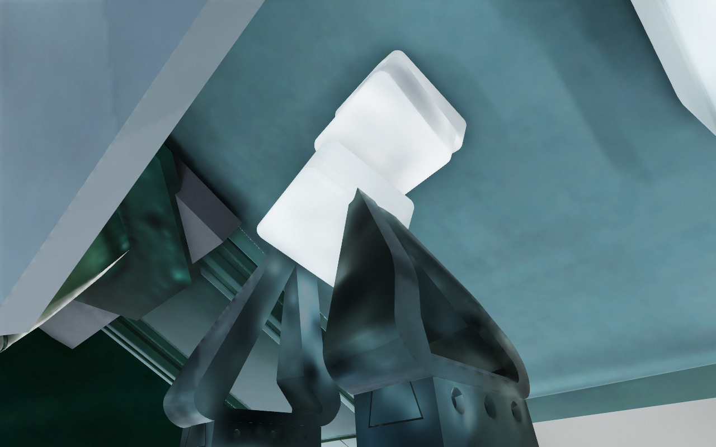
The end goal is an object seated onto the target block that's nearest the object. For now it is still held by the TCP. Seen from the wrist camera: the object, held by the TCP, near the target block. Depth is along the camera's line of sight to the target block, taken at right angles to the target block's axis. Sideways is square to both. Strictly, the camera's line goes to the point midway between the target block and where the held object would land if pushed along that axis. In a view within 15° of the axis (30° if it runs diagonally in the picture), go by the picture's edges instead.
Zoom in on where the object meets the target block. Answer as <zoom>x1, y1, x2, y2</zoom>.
<zoom>170, 10, 560, 400</zoom>
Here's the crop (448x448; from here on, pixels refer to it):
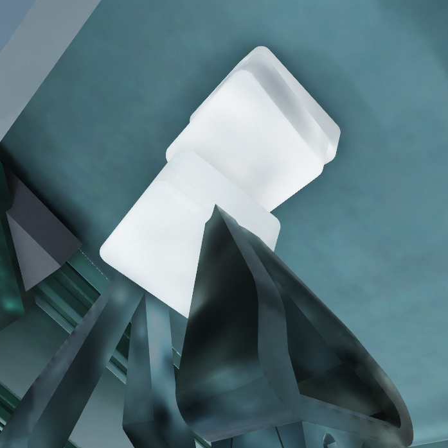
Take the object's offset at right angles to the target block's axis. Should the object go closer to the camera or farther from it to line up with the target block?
Closer
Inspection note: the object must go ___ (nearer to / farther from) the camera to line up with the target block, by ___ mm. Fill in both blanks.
Nearer to, 23.0 mm
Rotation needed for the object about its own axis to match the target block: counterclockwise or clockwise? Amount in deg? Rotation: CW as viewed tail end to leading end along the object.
5.6° clockwise
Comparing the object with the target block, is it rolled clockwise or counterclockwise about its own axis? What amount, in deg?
5.6° counterclockwise
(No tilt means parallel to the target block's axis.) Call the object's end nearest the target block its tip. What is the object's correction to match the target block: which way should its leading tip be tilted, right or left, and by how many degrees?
Right, 2.5 degrees
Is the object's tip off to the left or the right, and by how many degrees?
The left, 2.5°
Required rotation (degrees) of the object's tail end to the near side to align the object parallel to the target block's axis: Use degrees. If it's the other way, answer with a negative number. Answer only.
1.5
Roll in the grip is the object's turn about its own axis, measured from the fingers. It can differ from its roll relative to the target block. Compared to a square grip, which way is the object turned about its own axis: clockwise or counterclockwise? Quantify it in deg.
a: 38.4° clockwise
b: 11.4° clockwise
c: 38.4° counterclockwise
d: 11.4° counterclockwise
d
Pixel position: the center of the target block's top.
x=239, y=161
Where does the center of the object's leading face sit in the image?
x=200, y=221
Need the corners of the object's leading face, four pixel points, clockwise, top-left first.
x=182, y=140, x=286, y=224, x=214, y=285, x=123, y=218
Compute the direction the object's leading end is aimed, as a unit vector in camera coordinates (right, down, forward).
[0.27, -0.59, 0.76]
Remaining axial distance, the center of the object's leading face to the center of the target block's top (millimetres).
7.0 mm
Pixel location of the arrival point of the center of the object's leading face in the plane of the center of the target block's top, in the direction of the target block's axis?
x=206, y=210
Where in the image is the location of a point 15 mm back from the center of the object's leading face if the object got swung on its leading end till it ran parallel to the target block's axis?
x=184, y=246
